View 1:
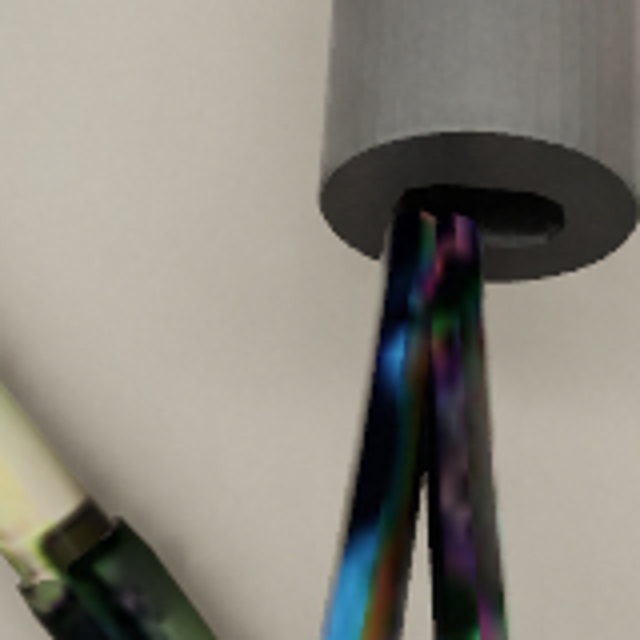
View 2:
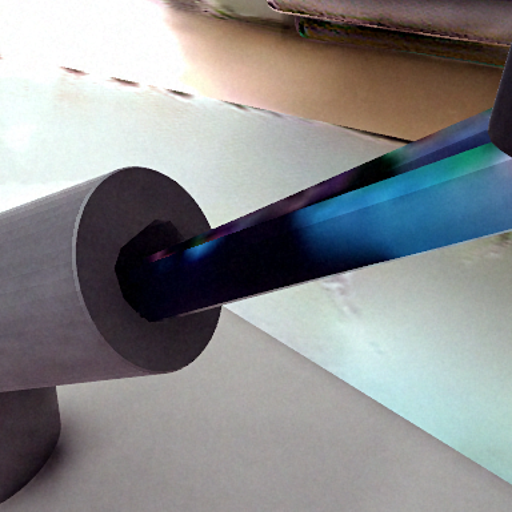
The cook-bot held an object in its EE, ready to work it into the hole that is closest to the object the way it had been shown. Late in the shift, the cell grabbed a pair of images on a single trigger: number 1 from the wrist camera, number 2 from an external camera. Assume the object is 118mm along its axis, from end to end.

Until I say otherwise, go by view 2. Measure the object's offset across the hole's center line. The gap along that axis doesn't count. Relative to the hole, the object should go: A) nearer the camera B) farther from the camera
B
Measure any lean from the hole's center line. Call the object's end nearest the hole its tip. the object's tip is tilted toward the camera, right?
no
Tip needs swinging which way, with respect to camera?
Toward the camera.
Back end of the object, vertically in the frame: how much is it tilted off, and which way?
5°, up
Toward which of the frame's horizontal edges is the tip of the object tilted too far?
Toward the bottom edge
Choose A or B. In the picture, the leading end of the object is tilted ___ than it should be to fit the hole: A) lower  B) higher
A
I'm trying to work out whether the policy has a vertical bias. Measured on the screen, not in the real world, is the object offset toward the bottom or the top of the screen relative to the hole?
Bottom
